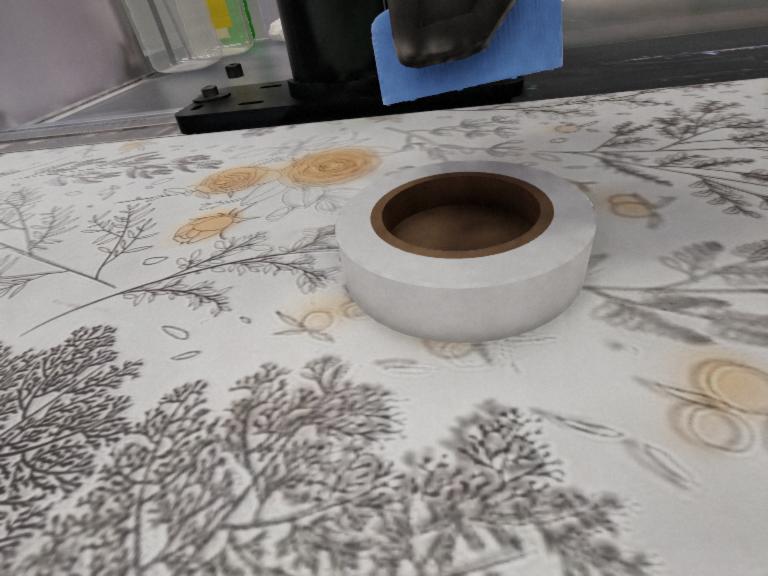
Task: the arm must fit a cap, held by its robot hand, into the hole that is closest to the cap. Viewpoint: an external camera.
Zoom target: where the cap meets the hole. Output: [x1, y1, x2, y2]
[300, 20, 610, 330]
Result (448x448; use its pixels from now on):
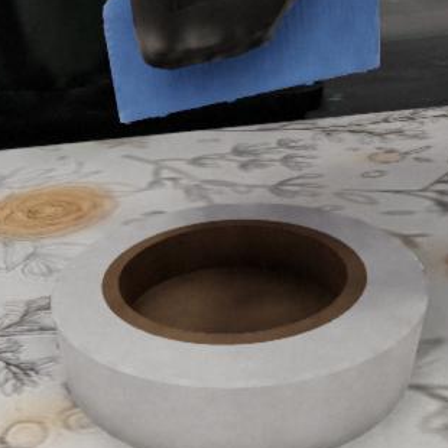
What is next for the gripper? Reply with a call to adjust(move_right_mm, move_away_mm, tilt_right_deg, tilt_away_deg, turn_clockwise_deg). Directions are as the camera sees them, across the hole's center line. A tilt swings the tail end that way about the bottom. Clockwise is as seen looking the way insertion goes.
adjust(-2.1, 2.2, 7, -13, 0)
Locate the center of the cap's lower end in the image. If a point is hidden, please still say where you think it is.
(243, 98)
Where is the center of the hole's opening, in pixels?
(229, 271)
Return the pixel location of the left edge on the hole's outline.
(119, 275)
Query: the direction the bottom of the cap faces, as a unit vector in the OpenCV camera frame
[0.20, 0.89, 0.40]
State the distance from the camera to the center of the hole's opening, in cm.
9.8 cm
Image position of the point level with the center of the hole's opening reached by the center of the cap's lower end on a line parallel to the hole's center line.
(242, 278)
